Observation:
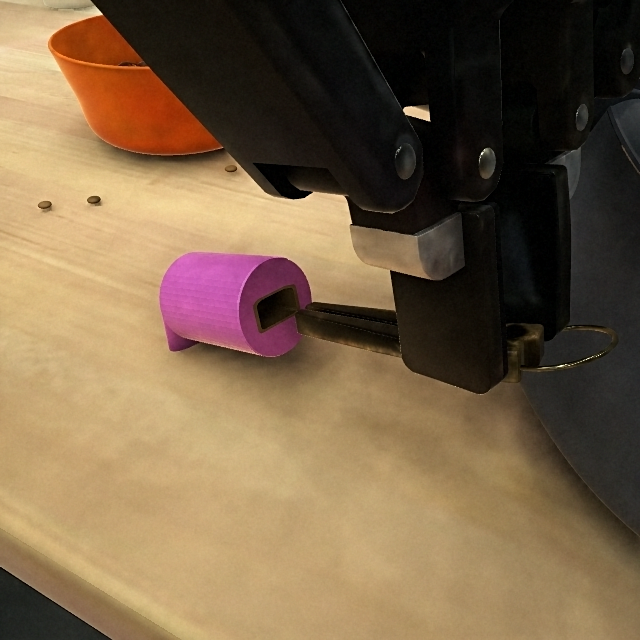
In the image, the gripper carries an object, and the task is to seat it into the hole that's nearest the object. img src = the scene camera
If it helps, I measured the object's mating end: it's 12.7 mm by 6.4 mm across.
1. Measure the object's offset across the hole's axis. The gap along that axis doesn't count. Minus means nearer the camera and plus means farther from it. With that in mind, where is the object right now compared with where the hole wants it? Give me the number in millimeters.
+2.0 mm
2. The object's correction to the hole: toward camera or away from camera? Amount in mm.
Toward camera, 2.0 mm.
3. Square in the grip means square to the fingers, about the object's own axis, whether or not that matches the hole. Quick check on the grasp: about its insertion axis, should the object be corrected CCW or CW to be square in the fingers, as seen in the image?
CCW
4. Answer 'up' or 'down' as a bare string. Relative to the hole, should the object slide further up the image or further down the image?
up
